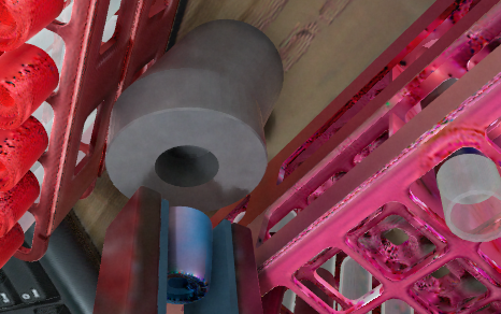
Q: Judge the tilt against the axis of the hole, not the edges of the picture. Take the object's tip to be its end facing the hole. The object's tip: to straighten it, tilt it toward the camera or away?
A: Toward, by 3°.

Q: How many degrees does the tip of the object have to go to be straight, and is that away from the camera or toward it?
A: 3°, toward the camera

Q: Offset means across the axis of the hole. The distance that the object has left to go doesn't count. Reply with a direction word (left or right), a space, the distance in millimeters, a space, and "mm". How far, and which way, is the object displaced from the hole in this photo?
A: left 1.8 mm

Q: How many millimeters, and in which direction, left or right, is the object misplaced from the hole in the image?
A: 1.8 mm, left

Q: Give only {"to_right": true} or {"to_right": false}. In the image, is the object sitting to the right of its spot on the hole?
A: {"to_right": false}

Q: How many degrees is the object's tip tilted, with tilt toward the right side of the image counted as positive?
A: 2°

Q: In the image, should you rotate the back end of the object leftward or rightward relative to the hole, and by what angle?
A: Rightward, 2°

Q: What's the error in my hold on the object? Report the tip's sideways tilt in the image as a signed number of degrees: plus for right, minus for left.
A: 2°
